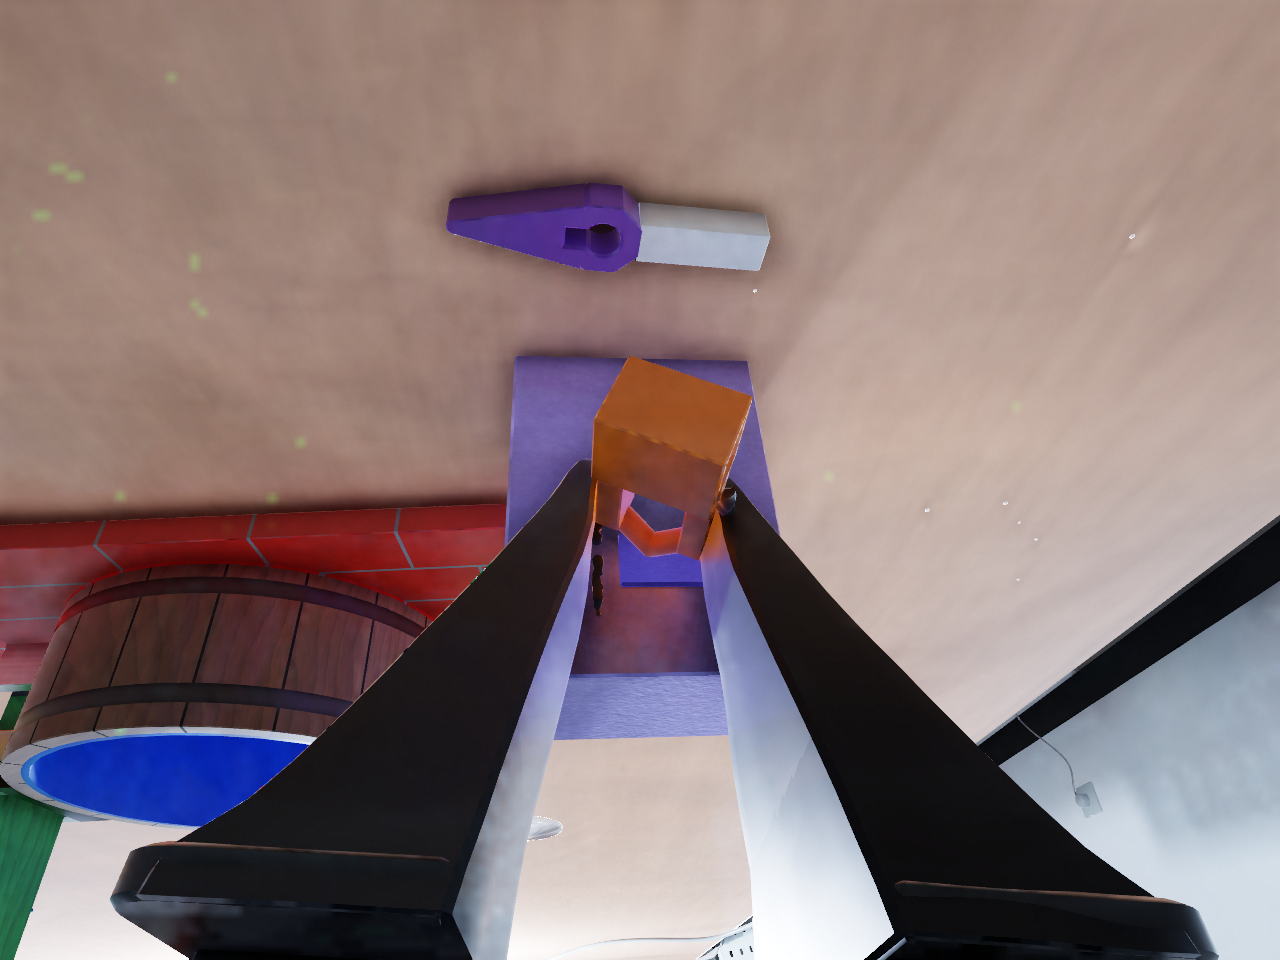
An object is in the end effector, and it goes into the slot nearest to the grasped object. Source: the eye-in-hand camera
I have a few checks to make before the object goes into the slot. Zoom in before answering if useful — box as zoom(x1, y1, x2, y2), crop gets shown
zoom(440, 390, 800, 750)
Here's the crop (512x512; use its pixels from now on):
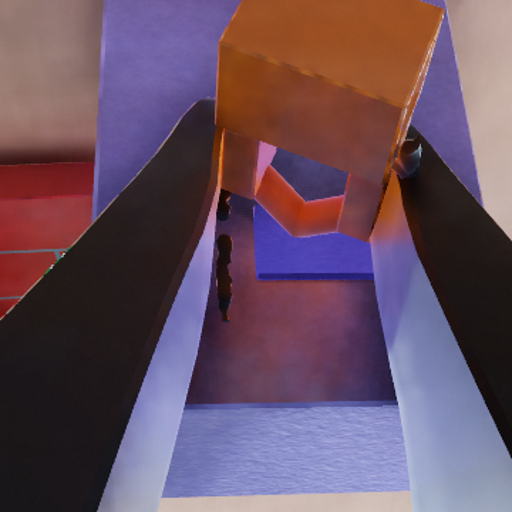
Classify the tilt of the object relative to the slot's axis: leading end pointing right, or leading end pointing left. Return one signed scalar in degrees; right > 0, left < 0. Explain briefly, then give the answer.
Leading end at (298, 227)
30 mm back along its center line: (323, 84)
If it were straight, that would be at (325, 85)
The difference has a component of 2.0 px left
At about 9.36 px/mm, that's 2.0 / 9.36 = 0.2 mm
Its back end leans asin(0.2 / 30) = 0° that way
So: 0
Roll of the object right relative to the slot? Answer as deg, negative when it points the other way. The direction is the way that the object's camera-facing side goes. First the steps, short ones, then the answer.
Across its leading end, its midline runs from (278, 220) to (318, 235)
Matched to the slot, that would run from (277, 227) to (319, 227)
So it's rolled about 24° left
So: -24
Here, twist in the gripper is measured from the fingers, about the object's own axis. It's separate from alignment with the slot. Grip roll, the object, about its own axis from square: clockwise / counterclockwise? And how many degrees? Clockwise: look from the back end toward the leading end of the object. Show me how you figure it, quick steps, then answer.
Across its leading end, its midline runs from (278, 220) to (318, 235)
Square in the fingers, that would run from (277, 226) to (319, 229)
So it's rolled about 19° clockwise
So: clockwise, 19°
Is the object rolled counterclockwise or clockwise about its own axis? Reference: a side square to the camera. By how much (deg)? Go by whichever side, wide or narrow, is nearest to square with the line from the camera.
clockwise, 12°
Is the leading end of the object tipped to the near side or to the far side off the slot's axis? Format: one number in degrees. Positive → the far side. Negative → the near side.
0
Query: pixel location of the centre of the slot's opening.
(340, 241)
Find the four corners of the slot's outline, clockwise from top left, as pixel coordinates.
(252, 204), (420, 204), (431, 279), (256, 280)
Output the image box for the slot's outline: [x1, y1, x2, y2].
[252, 204, 431, 280]
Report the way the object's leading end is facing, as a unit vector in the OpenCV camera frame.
[-0.08, 0.58, 0.81]
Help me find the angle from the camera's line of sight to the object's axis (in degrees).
31°
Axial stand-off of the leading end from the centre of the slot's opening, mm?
2.0 mm
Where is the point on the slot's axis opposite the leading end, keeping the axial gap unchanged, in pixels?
(342, 233)
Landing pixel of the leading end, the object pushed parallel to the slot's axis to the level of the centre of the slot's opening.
(297, 235)
